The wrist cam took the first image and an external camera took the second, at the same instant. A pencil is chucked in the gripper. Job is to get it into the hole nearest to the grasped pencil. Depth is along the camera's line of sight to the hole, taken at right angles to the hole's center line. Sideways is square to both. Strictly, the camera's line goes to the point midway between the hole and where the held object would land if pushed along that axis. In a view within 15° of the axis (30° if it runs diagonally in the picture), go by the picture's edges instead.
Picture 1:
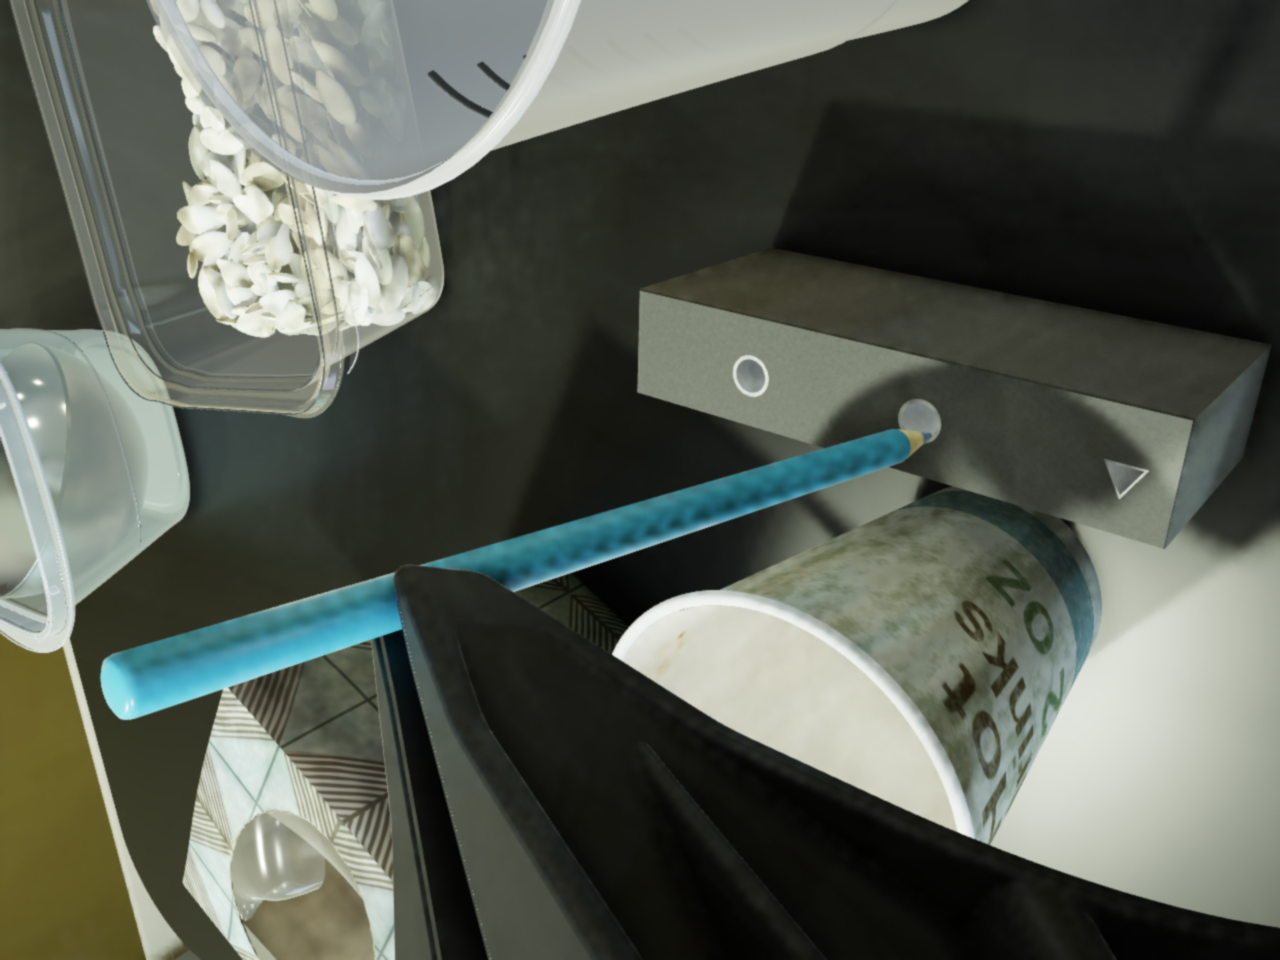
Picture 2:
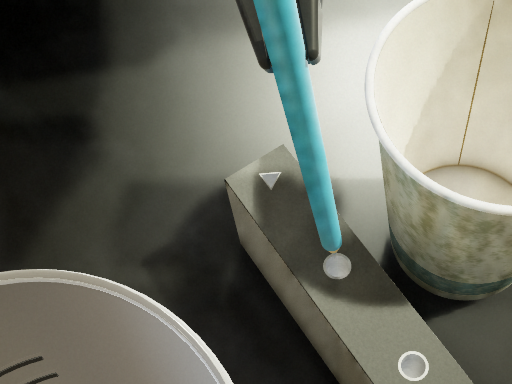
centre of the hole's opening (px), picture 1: (919, 421)
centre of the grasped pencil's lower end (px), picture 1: (929, 435)
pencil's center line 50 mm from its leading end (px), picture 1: (795, 476)
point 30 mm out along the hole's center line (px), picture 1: (850, 463)
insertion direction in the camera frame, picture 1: [0.62, -0.31, 0.72]
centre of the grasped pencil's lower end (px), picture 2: (334, 253)
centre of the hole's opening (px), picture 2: (337, 266)
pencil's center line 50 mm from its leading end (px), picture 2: (323, 206)
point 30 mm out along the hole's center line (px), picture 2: (337, 230)
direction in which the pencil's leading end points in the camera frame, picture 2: [0.16, 0.35, 0.93]
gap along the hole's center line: 2.4 mm
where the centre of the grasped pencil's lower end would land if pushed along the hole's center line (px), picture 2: (334, 255)
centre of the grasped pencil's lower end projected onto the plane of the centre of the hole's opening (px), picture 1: (934, 432)

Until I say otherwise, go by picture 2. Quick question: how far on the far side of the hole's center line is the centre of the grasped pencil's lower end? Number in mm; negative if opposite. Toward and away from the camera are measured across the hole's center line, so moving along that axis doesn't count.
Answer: 3.9

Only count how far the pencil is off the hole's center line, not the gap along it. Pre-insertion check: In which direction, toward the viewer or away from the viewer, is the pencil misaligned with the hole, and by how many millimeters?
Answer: Away from the viewer, 3.9 mm

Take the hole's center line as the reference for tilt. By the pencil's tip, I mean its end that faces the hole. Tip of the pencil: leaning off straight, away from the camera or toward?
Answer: Away

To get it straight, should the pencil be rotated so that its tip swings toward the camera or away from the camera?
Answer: Toward the camera

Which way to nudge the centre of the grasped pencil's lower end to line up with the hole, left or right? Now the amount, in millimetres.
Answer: right, 1.0 mm

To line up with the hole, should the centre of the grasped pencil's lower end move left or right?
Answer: right

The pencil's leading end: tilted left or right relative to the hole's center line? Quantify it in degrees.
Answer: right, 4 deg

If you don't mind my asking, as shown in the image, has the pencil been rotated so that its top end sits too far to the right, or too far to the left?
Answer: Its top end sits 4° too far to the left.

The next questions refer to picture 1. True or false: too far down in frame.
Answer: True

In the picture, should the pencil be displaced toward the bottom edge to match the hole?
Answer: No

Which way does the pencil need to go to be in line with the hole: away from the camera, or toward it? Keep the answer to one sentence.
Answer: It needs to go away from the camera.

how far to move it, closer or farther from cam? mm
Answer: farther, 1.7 mm
